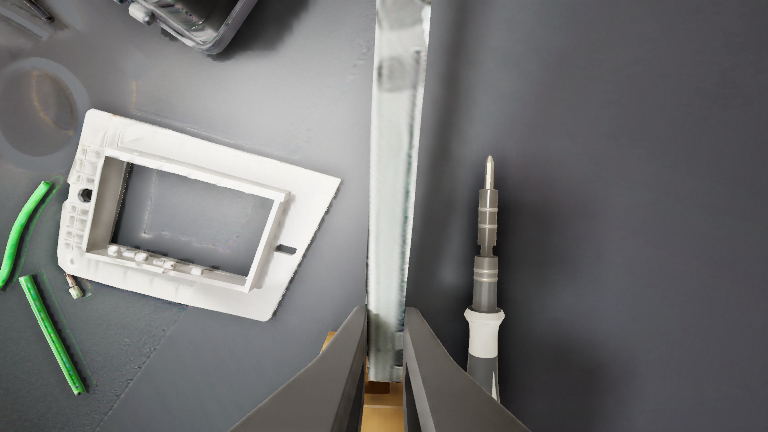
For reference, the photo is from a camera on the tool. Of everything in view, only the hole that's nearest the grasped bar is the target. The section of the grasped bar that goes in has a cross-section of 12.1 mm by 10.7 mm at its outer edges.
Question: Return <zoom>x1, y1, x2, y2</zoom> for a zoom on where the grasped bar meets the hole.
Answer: <zoom>280, 212, 500, 432</zoom>
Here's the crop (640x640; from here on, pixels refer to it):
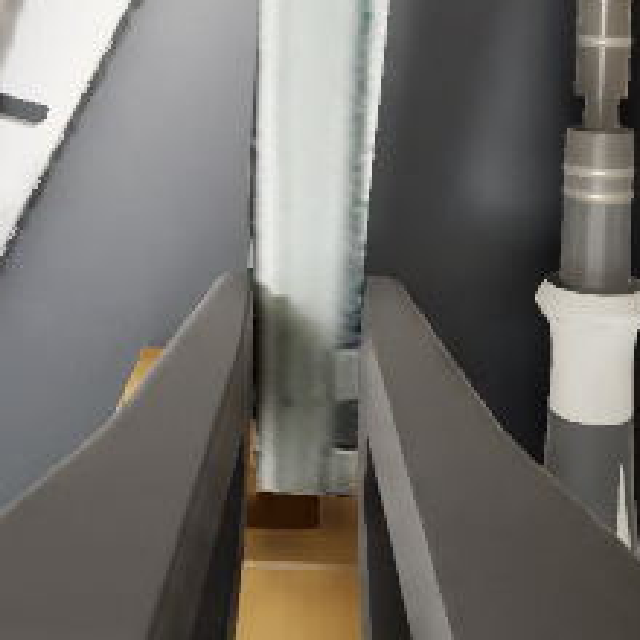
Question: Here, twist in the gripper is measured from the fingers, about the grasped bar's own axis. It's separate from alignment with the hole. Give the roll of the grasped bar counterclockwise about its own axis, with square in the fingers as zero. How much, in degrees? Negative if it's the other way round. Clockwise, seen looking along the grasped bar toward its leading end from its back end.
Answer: -1.9
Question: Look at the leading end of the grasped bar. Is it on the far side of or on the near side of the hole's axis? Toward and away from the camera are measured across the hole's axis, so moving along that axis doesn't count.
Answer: Near side
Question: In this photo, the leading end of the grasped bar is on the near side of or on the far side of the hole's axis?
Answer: Near side
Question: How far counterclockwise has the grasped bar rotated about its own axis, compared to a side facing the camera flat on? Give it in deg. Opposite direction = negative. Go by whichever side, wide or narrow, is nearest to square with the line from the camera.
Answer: -1.1
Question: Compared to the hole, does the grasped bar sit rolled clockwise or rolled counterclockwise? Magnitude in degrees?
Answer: 1.5° clockwise
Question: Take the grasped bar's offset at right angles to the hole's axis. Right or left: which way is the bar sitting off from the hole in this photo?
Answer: right
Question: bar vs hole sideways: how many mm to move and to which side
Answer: 4.5 mm, left
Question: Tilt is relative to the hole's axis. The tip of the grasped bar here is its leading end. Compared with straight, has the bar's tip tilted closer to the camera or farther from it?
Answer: Farther from the camera.
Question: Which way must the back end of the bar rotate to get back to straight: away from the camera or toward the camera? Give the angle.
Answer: Away from the camera, 18.6°
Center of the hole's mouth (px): (263, 496)
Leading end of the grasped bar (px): (306, 457)
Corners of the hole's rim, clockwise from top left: (211, 465), (320, 469), (320, 531), (199, 526)
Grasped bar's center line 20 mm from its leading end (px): (312, 302)
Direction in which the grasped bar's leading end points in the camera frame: [-0.03, 0.92, 0.39]
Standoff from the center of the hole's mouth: 5.6 mm
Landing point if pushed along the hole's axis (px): (304, 508)
